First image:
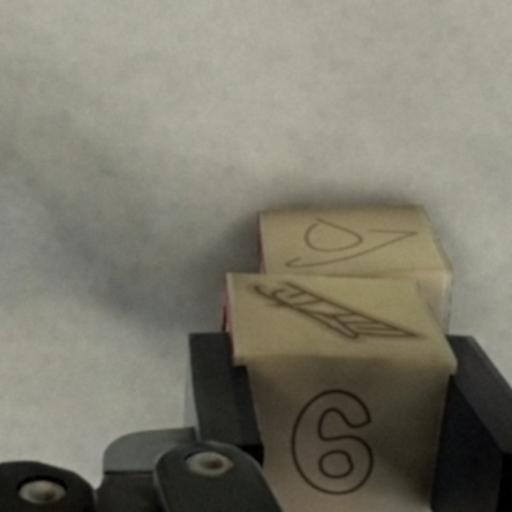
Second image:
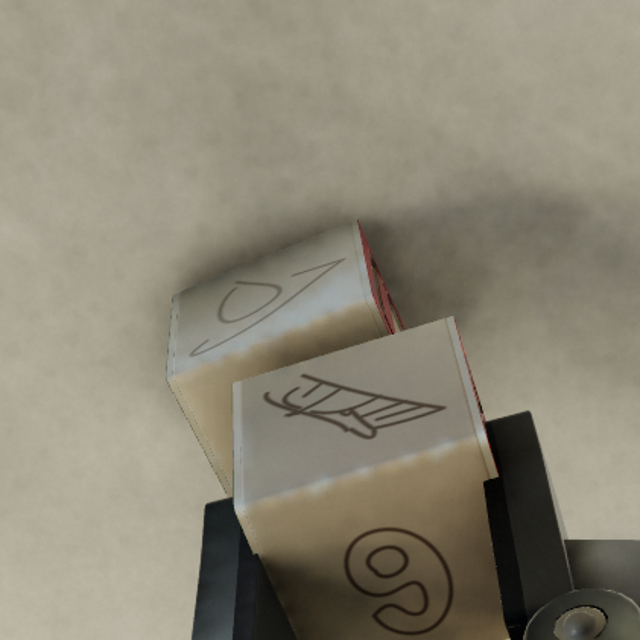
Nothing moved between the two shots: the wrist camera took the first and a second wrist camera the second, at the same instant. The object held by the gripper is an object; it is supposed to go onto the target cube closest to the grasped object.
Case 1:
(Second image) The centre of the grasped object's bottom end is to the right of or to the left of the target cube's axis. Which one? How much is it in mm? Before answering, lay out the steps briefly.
Leading end at (375, 440), target cube at (312, 428)
Gap along the axis ≈ 5.6 mm
Pushed straight on, it lands at (372, 421)
Its miss has a component of 60.2 px to the right
Scale that way ≈ 7.37 px/mm
Offset = 60.2 / 7.37 = 8.2 mm
Final answer: Right, 8.2 mm
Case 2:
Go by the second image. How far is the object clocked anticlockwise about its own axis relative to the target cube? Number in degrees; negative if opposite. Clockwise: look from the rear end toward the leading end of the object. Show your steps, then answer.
Across its leading end, its midline runs from (269, 472) to (482, 408)
Matched to the target cube, that would run from (272, 479) to (479, 401)
So it's rolled about 5° clockwise
Final answer: -5
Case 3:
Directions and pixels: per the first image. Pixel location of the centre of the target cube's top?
(355, 354)
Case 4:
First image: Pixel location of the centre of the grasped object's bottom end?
(310, 360)
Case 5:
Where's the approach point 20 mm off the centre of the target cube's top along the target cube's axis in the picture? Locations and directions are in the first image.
(371, 418)
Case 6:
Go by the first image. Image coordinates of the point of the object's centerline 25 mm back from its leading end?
(329, 436)
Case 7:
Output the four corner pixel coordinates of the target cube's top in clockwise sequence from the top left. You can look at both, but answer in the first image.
(265, 276), (454, 270), (440, 428), (265, 431)
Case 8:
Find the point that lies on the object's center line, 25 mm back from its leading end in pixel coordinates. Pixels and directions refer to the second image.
(392, 549)
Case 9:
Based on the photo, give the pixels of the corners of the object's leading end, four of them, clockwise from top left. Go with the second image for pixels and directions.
(232, 380), (453, 313), (509, 496), (304, 557)
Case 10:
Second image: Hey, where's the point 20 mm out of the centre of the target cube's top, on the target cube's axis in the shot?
(319, 502)
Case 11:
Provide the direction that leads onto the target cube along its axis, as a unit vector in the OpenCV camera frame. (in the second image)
[-0.10, -0.49, 0.87]
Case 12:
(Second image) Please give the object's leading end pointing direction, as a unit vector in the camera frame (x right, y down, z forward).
[-0.10, -0.54, 0.83]
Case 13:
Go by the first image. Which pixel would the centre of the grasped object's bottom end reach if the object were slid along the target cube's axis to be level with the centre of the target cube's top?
(307, 343)
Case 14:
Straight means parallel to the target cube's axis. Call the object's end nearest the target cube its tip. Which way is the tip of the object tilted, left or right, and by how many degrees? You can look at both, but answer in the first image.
Left, 2 degrees
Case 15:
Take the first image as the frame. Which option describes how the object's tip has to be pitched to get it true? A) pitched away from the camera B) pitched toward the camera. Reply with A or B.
B
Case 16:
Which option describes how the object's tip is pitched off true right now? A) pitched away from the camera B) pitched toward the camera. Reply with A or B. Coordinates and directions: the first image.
A
